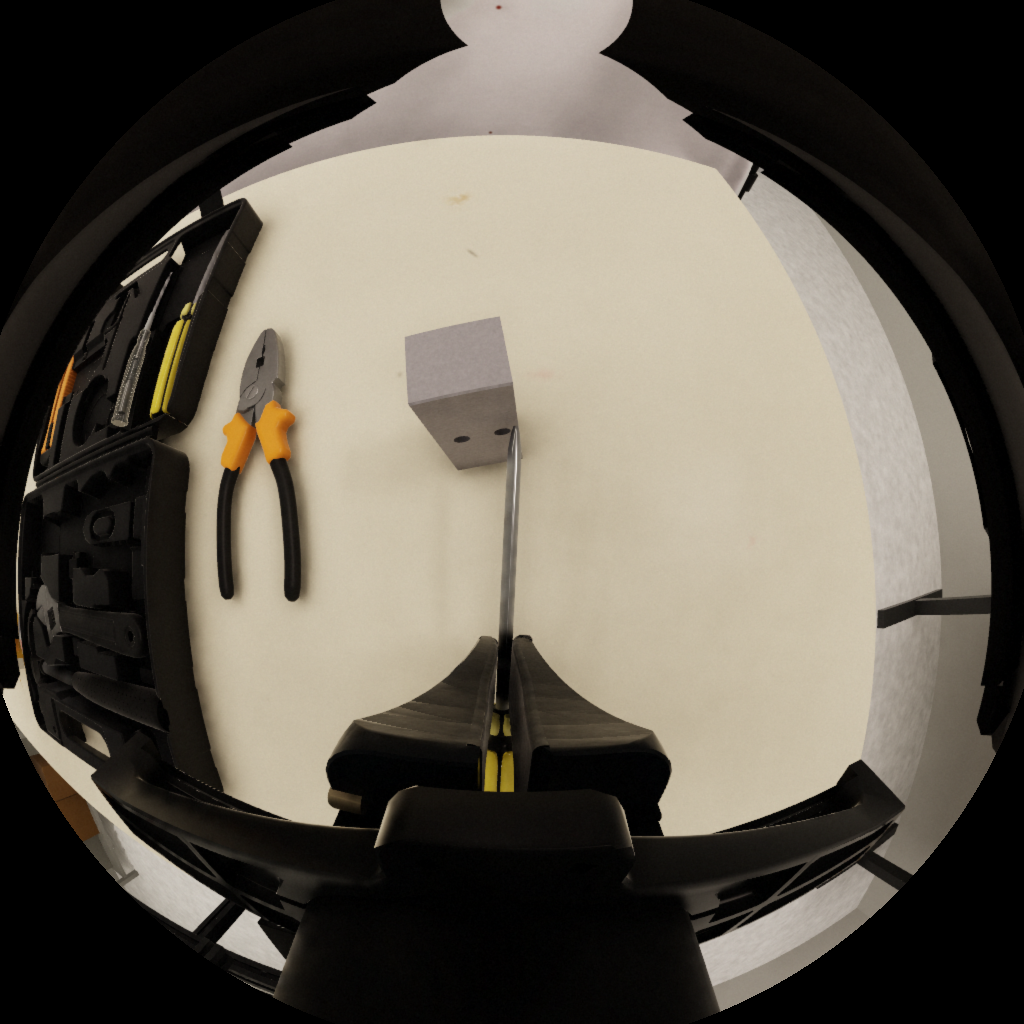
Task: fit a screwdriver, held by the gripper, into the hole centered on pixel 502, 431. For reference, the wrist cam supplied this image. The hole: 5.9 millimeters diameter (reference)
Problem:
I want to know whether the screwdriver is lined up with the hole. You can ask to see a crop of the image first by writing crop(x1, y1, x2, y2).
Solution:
crop(450, 380, 590, 520)
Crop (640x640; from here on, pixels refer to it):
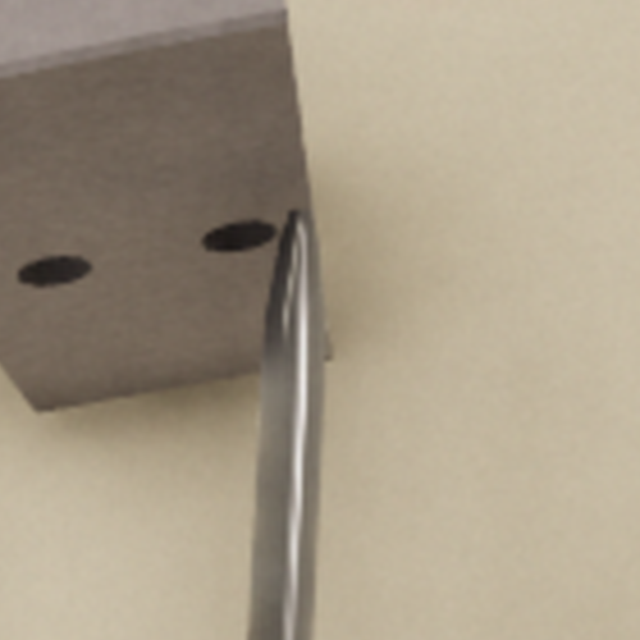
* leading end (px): (300, 212)
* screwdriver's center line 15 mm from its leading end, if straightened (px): (336, 409)
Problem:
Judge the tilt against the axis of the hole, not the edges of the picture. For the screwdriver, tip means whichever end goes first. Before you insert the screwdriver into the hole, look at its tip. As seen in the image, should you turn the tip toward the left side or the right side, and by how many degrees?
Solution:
The left side, 12.3 degrees
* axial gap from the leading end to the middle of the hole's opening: 2.5 mm
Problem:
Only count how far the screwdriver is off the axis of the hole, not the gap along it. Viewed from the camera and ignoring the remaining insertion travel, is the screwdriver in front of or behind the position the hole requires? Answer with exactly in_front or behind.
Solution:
in_front
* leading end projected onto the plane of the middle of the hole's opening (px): (295, 180)
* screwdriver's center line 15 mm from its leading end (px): (291, 417)
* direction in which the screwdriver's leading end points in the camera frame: [0.05, -1.00, 0.07]
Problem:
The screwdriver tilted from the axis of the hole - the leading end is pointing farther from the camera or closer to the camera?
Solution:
closer
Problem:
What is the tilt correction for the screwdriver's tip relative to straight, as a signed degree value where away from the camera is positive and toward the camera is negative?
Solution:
+5.5°
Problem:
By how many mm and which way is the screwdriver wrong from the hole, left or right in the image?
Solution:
4.8 mm right
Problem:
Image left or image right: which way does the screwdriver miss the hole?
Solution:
Image right
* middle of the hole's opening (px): (239, 237)
